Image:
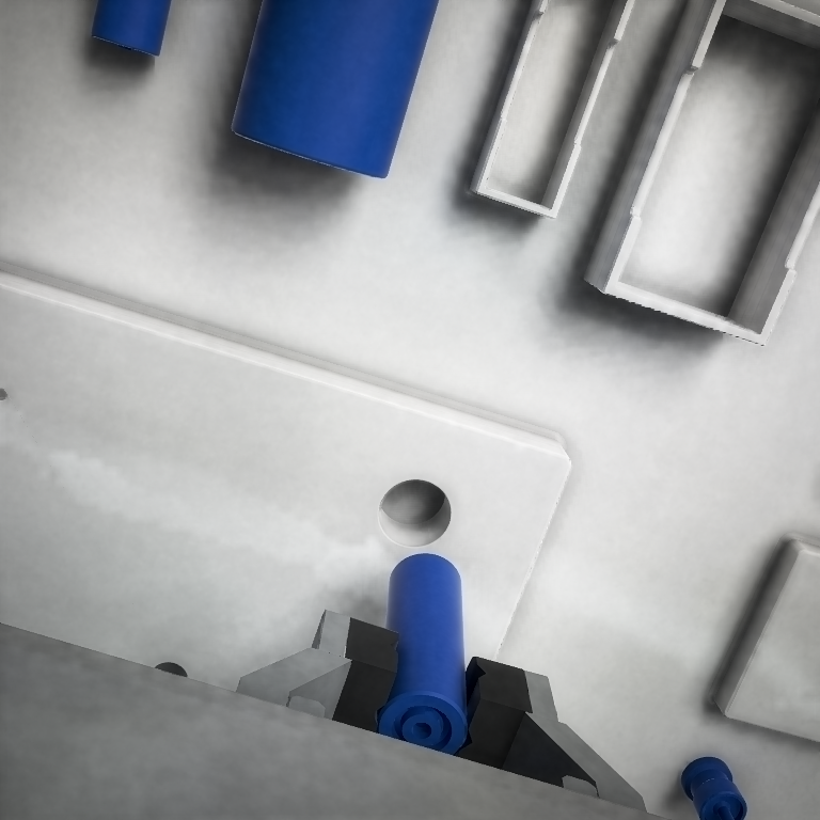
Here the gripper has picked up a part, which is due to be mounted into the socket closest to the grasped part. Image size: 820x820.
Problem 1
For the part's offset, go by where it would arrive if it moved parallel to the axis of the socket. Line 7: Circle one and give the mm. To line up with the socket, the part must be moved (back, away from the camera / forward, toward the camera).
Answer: Forward, toward the camera, 11 mm

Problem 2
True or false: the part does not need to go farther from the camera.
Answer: True

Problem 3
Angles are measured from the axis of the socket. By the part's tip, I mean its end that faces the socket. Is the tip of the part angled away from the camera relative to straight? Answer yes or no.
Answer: no

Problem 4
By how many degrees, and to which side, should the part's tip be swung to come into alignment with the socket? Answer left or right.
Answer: 5 degrees, left

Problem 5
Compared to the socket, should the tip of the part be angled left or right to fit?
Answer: Left.
